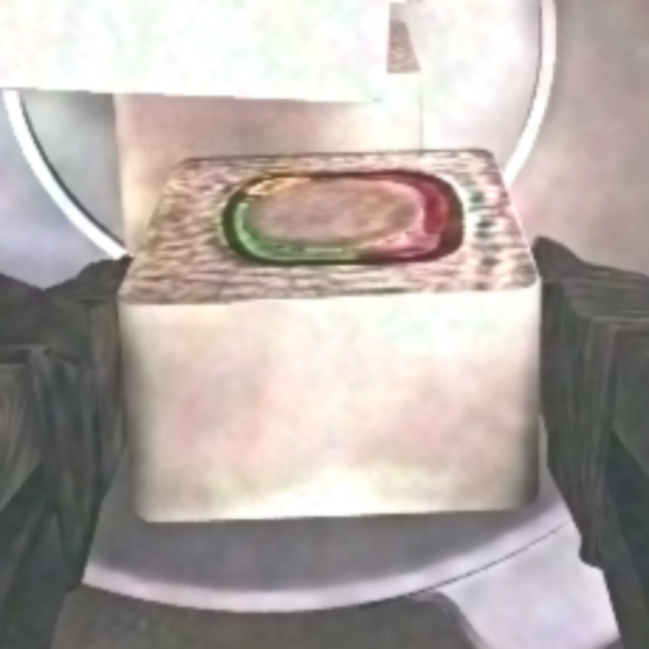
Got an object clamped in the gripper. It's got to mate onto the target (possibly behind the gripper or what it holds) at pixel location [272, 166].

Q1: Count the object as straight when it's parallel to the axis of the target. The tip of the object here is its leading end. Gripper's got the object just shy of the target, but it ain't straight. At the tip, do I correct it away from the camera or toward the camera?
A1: Away

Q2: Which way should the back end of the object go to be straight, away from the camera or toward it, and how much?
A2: Toward the camera, 4 degrees.
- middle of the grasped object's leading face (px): x=338, y=234

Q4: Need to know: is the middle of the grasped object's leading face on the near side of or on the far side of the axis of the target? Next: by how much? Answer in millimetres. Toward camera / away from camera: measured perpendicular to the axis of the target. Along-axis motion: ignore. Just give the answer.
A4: far side, 7.6 mm

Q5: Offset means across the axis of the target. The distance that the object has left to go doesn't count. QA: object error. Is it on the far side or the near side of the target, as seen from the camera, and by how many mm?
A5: Far side, 7.6 mm
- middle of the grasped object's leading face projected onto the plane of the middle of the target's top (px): x=337, y=228
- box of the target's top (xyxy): [114, 70, 426, 261]

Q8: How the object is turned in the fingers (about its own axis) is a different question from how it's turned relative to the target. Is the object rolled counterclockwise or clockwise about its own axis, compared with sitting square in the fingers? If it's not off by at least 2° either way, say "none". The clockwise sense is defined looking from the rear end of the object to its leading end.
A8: none

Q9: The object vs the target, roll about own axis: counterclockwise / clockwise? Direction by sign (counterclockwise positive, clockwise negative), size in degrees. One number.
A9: -1
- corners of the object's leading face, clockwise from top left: x=179, y=156, x=490, y=146, x=491, y=310, x=189, y=320
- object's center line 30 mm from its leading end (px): x=338, y=367
